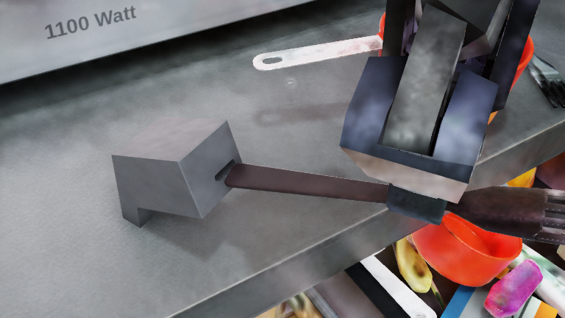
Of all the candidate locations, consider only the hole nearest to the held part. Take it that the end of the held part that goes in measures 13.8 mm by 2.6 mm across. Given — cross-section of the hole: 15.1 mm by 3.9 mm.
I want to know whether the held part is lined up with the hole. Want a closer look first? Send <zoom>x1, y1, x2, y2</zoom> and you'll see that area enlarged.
<zoom>180, 100, 330, 250</zoom>
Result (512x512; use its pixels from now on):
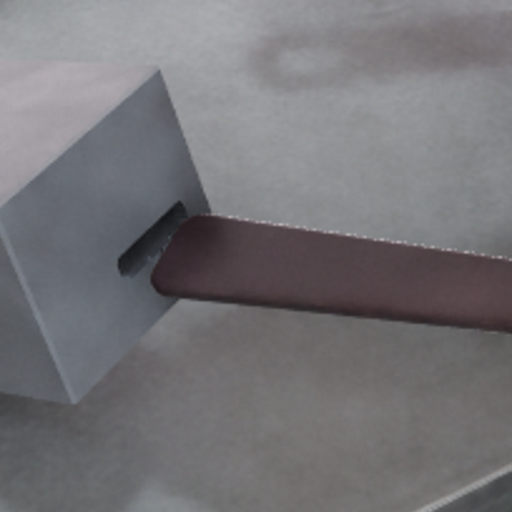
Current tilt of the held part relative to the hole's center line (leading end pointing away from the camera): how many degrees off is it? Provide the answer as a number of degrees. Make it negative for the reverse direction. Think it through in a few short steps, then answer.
If it were straight, the held part would be seen about 50° from end-on
It's seen about 57° from end-on
Its back end leans 57 - 50 = 7° further from the camera, so its leading end points nearer to the camera
Answer: -7
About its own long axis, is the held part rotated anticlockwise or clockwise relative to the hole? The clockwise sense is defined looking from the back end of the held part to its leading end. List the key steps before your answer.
Across its leading end, its midline runs from (145, 288) to (188, 217)
Matched to the hole, that would run from (142, 280) to (190, 225)
So it's rolled about 12° anticlockwise
Answer: Anticlockwise
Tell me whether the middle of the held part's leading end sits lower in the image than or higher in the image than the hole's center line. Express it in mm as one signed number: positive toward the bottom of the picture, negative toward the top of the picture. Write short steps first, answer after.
Leading end at (166, 252), hole at (153, 240)
Gap along the axis ≈ 3.7 mm
Pushed straight in, it lands at (145, 250)
Its miss has a component of 9.9 px toward the bottom of the picture
Scale that way ≈ 7.5 px/mm
Offset = 9.9 / 7.5 = 1.3 mm
Answer: 1.3
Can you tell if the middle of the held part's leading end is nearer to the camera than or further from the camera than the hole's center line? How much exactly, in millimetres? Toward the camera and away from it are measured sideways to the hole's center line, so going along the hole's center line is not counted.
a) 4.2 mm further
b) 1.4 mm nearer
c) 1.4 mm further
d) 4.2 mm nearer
b
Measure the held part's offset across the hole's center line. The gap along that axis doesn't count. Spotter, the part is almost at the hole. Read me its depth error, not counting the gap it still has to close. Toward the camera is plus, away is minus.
+1.4 mm
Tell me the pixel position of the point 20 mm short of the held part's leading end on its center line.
(298, 269)
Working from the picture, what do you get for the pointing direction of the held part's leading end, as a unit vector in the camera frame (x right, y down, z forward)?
[-0.88, -0.09, 0.47]
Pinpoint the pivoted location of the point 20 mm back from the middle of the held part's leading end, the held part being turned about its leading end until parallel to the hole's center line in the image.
(287, 266)
